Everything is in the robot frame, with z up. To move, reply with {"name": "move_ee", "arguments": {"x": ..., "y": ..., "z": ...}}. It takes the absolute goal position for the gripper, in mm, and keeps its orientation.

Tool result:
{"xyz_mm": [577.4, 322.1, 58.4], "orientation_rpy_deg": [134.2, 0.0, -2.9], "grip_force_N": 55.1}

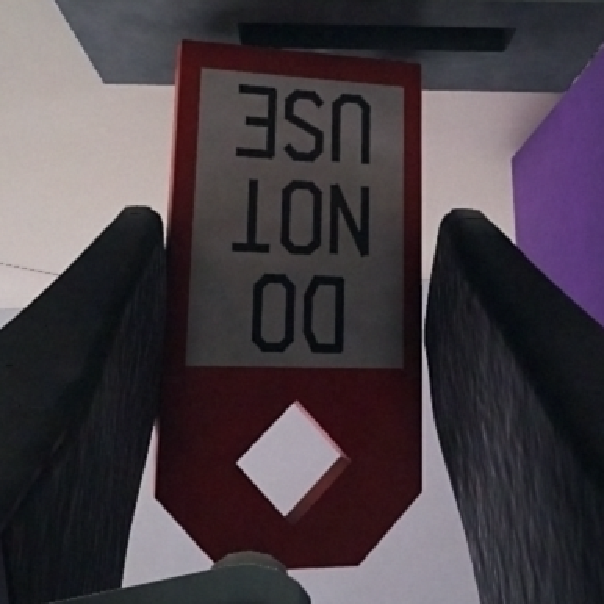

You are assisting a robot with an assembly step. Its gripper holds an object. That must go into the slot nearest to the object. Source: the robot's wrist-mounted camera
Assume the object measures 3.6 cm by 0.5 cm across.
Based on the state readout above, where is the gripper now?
[577.4, 322.1, 58.4]

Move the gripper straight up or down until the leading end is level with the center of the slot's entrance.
{"name": "move_ee", "arguments": {"x": 577.4, "y": 322.1, "z": 56.1}}
